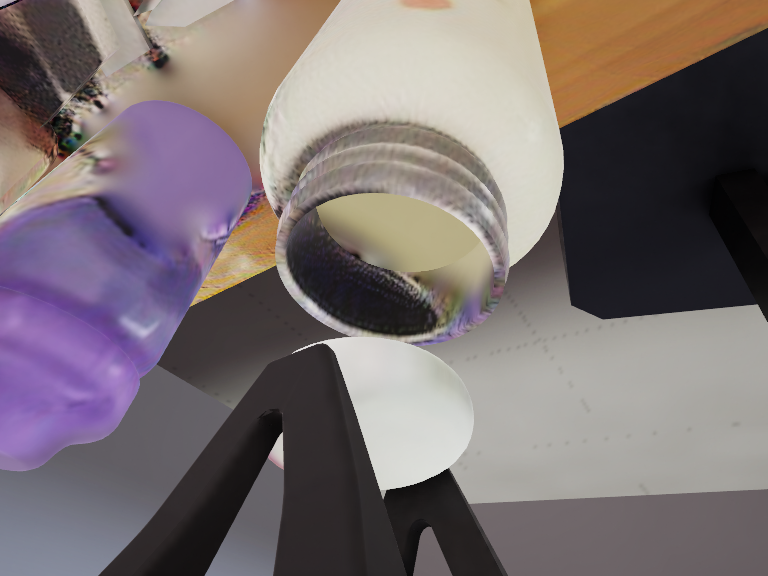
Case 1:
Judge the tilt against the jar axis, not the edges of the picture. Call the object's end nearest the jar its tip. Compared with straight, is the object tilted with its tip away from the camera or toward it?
It's tilted with its tip away from the camera.
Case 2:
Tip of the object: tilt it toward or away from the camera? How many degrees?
Toward, 6.5°
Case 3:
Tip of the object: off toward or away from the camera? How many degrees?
Away, 6.5°
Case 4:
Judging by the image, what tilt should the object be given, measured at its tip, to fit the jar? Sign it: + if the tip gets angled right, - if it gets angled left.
7.7°
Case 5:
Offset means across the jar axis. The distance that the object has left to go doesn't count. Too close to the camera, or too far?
Too far.
